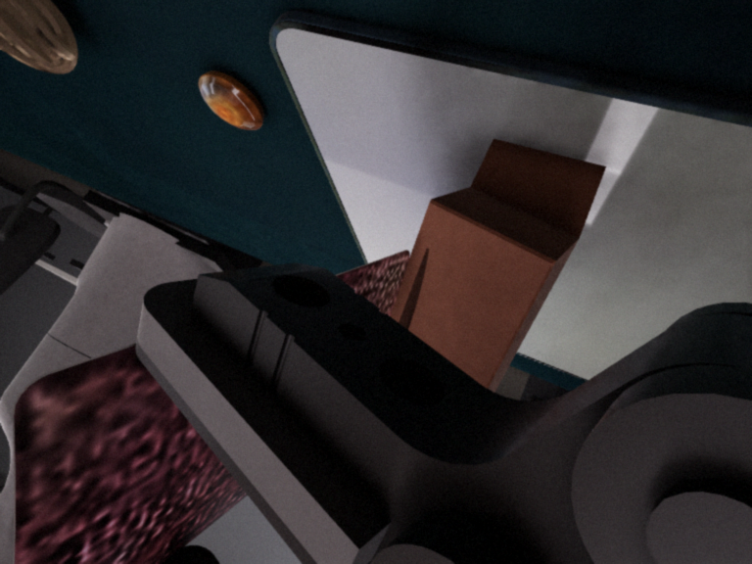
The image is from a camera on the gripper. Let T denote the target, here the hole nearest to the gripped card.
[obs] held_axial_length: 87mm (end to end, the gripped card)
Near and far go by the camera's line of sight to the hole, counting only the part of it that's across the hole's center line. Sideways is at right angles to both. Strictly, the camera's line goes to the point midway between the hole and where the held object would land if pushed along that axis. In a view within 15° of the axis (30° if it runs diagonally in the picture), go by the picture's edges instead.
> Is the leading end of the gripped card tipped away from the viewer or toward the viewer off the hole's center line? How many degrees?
away, 6 deg
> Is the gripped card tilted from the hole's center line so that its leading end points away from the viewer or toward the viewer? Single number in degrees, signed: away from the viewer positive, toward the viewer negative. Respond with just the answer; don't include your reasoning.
+6
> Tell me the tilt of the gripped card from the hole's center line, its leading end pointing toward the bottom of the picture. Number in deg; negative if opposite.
+1
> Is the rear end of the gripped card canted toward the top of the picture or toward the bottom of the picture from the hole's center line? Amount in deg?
up, 1 deg
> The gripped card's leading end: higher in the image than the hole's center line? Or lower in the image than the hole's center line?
higher
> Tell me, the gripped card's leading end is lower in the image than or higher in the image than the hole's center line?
higher
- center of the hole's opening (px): [399, 337]
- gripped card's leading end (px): [376, 341]
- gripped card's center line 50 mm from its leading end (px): [242, 427]
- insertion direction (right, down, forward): [0.54, -0.28, 0.79]
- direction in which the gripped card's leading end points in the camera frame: [0.49, -0.21, 0.85]
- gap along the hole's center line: 9.9 mm
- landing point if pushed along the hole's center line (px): [394, 328]
